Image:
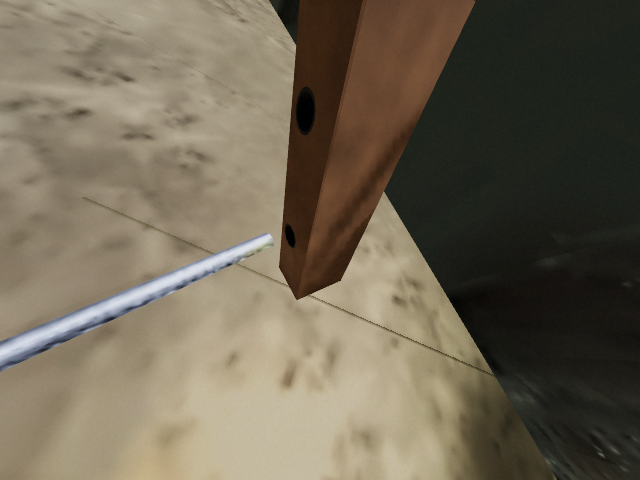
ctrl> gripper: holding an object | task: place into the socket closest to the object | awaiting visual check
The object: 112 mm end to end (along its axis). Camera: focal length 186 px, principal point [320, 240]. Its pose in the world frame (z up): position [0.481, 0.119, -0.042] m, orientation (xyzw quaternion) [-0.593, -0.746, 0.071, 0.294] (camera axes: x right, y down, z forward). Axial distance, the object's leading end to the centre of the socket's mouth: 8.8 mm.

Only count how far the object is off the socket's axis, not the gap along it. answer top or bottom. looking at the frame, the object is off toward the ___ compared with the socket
top

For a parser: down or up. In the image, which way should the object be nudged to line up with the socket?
down

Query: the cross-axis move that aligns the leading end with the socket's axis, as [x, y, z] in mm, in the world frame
[0.1, 0.1, -1.5]

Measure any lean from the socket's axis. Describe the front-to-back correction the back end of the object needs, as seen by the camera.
Leaning away from the camera

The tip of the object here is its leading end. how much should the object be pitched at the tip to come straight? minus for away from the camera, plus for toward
+2.8°

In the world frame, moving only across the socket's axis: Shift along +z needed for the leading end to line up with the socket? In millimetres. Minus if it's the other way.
-1.5

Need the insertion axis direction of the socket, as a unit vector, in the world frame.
[-0.56, 0.83, 0.00]
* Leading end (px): [270, 239]
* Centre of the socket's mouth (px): [289, 236]
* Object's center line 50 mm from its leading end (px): [100, 313]
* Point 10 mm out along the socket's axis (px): [267, 241]
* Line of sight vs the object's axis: 72.0°
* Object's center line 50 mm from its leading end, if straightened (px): [91, 283]
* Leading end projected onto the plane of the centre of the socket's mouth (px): [290, 234]
